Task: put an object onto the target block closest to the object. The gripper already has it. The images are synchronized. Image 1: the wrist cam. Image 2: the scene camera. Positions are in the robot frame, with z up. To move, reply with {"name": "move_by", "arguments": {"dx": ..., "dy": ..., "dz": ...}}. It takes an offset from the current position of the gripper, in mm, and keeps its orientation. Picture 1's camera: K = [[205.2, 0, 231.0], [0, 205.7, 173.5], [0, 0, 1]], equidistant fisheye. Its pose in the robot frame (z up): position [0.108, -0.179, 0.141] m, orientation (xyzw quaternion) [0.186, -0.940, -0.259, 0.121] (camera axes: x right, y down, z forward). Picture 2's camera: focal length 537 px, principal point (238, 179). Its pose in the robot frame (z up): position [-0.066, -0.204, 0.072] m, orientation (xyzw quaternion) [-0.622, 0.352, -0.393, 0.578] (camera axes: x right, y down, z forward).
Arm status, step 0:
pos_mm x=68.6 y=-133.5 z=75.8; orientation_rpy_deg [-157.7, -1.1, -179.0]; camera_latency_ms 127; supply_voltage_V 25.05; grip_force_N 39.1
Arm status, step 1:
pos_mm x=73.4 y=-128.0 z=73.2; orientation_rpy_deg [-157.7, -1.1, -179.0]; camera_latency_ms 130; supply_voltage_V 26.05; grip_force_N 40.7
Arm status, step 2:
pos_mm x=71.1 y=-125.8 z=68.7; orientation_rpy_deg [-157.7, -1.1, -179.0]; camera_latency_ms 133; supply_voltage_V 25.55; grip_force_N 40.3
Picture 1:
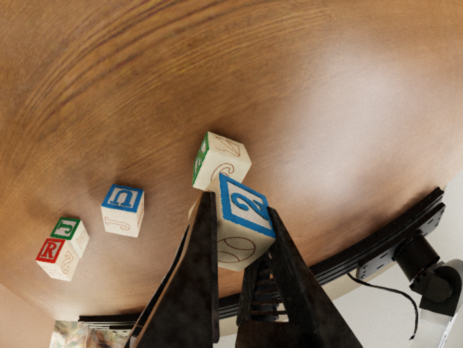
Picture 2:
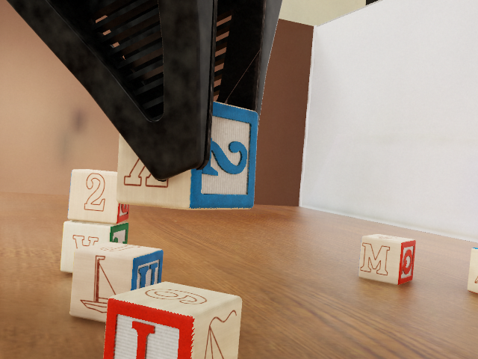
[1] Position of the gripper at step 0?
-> x=68.6 y=-133.5 z=75.8
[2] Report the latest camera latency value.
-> 133 ms
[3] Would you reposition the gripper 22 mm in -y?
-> {"name": "move_by", "arguments": {"dx": 0.0, "dy": -22.0, "dz": 0.0}}
